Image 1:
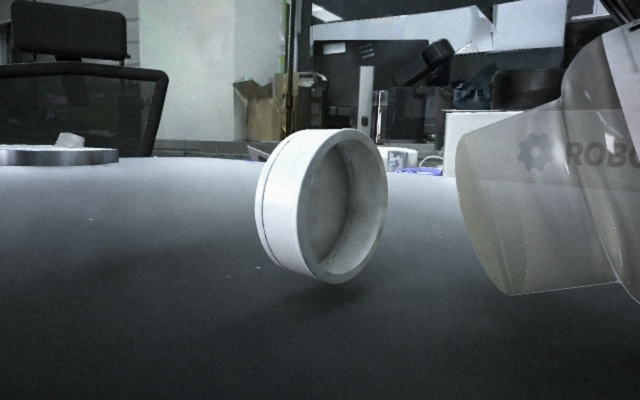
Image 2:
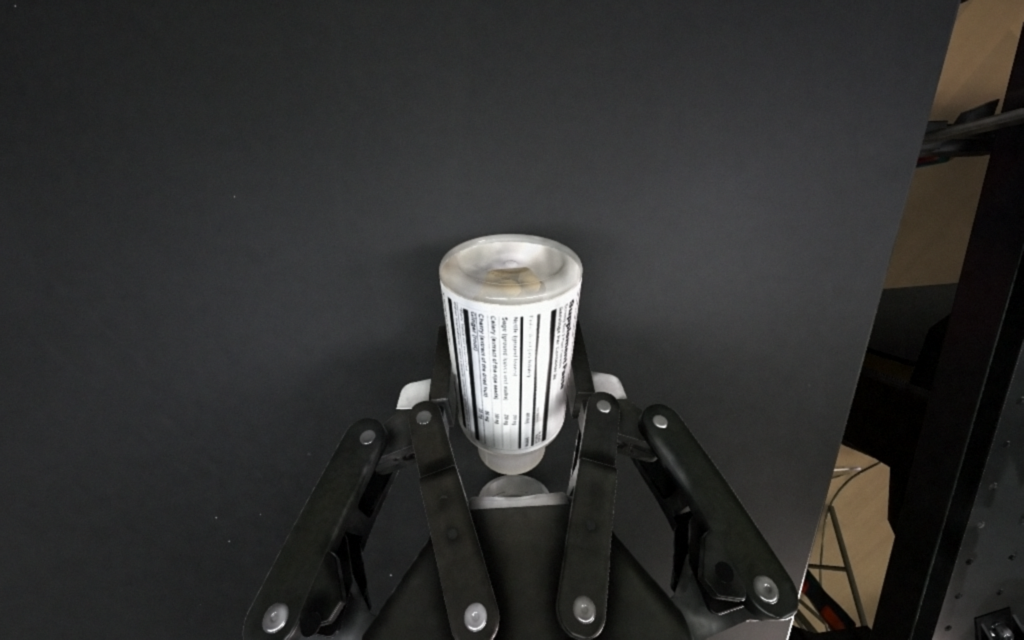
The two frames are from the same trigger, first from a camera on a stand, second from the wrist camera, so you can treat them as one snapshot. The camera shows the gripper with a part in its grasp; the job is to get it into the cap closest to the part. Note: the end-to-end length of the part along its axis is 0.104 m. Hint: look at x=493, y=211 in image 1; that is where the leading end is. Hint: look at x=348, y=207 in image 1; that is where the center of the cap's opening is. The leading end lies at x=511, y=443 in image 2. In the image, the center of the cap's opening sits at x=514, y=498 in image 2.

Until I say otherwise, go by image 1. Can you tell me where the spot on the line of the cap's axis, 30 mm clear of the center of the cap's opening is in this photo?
x=462, y=223
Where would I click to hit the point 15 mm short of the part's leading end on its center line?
x=571, y=191
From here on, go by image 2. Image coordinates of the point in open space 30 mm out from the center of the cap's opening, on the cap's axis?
x=514, y=450
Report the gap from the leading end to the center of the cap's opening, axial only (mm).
35.9 mm
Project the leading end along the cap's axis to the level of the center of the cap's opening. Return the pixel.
x=511, y=502
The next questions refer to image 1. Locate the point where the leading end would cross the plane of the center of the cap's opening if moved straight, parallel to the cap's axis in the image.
x=352, y=194
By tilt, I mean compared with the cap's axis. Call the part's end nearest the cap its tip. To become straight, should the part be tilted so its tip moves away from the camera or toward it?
It should be tilted so its tip moves toward the camera.
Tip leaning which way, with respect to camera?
Away from the camera.
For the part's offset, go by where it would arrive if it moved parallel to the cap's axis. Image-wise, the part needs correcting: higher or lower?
Lower
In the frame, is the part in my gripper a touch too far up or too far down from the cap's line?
up
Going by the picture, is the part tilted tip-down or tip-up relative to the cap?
tip-down
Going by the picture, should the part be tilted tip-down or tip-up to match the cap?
tip-up
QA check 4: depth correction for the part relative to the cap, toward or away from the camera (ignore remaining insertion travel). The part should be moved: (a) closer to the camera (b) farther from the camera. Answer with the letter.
a
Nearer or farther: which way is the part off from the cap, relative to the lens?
Farther
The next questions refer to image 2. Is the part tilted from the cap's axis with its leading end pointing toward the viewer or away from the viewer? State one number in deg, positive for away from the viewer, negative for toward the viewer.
+21.2
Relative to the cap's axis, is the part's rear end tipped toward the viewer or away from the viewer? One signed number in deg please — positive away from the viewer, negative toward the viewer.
-21.2
